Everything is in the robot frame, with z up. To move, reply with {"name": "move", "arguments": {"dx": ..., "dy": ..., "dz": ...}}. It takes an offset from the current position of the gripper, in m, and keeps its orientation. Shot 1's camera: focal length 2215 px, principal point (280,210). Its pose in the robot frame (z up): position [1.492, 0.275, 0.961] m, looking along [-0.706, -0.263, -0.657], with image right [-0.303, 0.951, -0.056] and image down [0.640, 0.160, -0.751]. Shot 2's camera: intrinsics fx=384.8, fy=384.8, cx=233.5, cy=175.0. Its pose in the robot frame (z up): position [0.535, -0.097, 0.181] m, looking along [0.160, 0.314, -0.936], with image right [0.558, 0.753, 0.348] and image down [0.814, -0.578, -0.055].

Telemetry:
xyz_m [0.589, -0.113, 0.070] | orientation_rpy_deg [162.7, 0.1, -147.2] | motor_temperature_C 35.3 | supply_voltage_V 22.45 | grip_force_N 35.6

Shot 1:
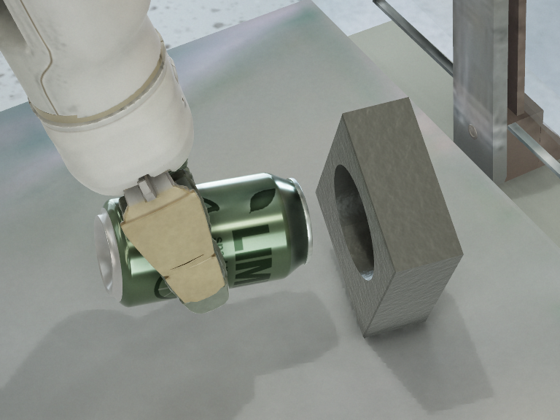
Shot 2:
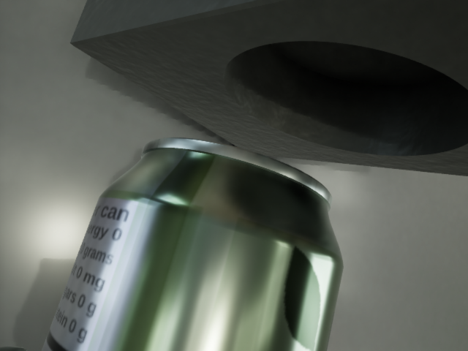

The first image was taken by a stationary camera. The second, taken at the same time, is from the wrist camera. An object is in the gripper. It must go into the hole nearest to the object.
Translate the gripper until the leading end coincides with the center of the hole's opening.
{"name": "move", "arguments": {"dx": 0.002, "dy": 0.035, "dz": 0.008}}
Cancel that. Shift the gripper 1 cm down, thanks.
{"name": "move", "arguments": {"dx": 0.000, "dy": 0.000, "dz": -0.010}}
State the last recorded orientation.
[162.7, 0.1, -147.2]
